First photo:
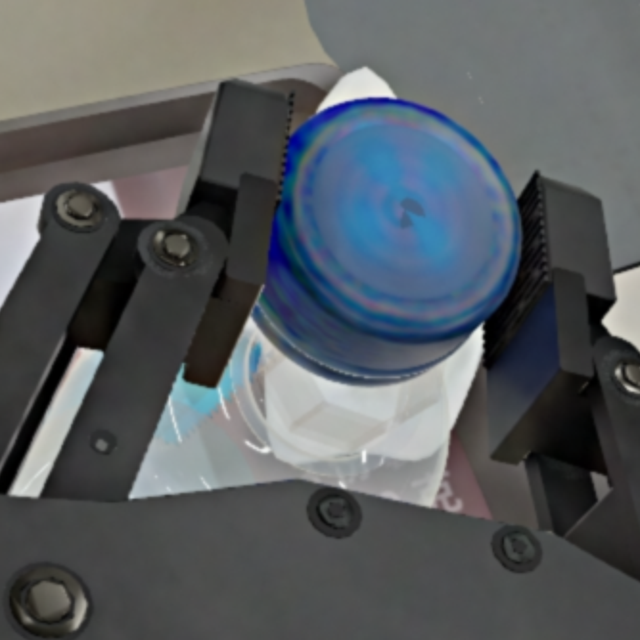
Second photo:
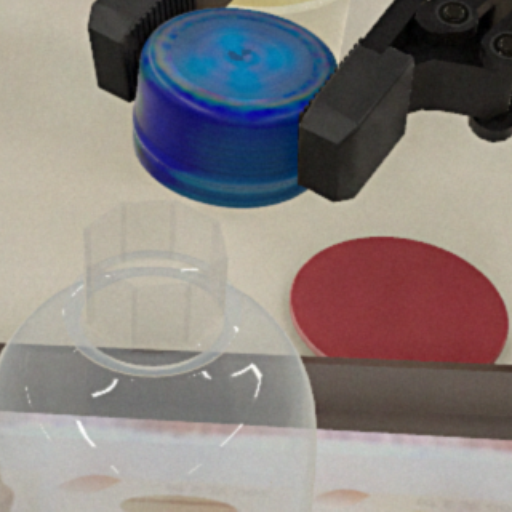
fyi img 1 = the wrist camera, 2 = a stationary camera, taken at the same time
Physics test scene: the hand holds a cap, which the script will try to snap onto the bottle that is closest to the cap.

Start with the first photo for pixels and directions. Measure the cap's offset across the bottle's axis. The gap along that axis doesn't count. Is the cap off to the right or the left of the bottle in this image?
The left
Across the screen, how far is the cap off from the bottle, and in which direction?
13.0 mm to the left
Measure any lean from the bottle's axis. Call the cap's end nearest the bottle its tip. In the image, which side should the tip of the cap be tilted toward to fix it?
Left
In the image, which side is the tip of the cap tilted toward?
Right
